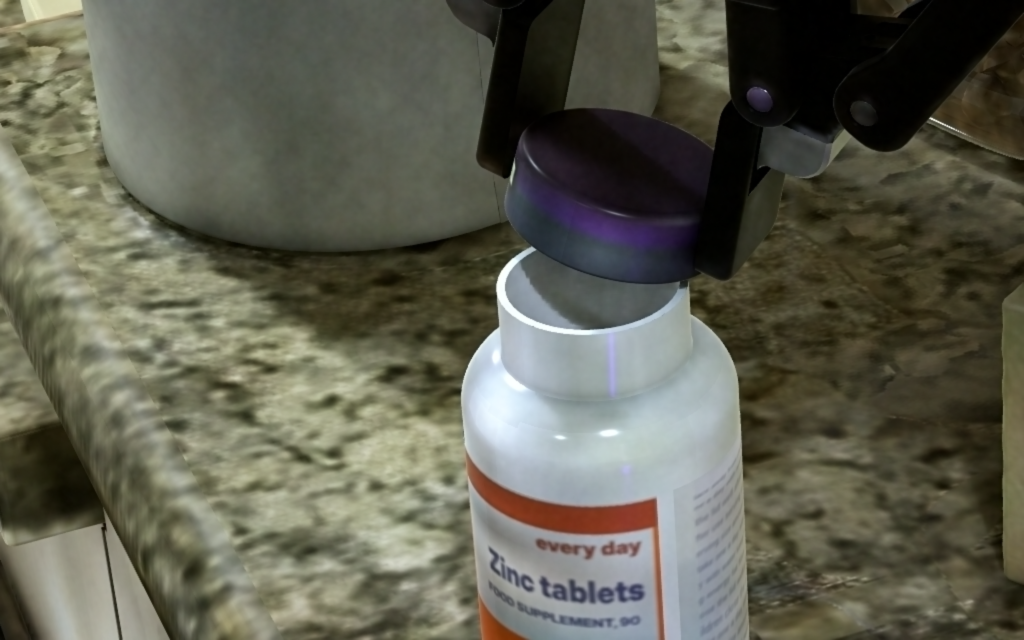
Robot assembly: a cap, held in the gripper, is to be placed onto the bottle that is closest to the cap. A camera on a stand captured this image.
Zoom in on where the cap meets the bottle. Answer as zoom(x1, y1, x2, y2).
zoom(450, 70, 830, 450)
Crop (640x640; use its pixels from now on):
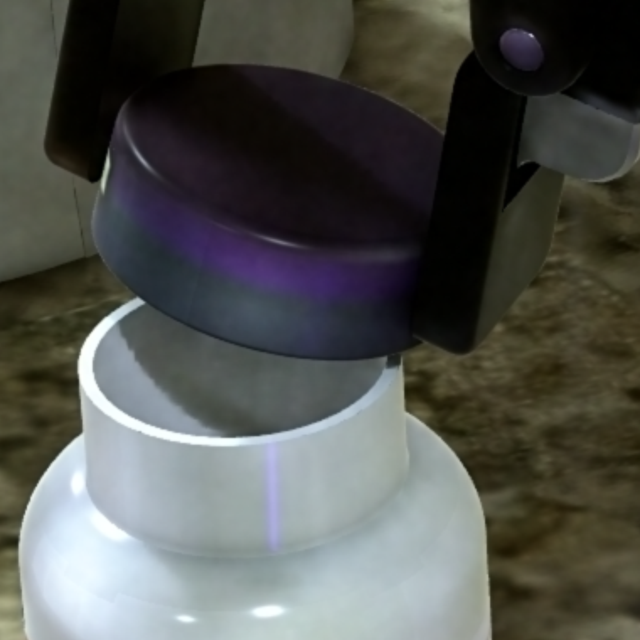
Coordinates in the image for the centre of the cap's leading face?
[273, 263]
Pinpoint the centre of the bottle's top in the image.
[239, 357]
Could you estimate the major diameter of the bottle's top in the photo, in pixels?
324
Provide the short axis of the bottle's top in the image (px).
171
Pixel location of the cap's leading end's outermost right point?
[455, 295]
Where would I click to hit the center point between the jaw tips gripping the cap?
[295, 223]
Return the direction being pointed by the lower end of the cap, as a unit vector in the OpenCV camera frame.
[-0.21, 0.84, 0.51]
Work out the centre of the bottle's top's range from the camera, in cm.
62.1 cm
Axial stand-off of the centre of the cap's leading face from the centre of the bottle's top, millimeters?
6 mm
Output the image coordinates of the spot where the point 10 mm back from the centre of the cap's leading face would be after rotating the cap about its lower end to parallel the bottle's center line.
[268, 181]
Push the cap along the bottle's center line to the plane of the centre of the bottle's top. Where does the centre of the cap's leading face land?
[276, 310]
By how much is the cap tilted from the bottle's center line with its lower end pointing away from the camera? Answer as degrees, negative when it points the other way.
-1
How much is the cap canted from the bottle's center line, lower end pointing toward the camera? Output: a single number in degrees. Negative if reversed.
1
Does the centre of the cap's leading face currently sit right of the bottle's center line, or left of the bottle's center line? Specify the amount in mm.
4 mm right
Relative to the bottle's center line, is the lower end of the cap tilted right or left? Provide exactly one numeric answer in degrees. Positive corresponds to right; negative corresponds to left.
-16
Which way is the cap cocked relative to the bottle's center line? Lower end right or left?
Left
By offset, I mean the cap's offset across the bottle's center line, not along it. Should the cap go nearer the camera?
Yes
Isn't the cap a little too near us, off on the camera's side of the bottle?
No
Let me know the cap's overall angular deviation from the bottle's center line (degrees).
16
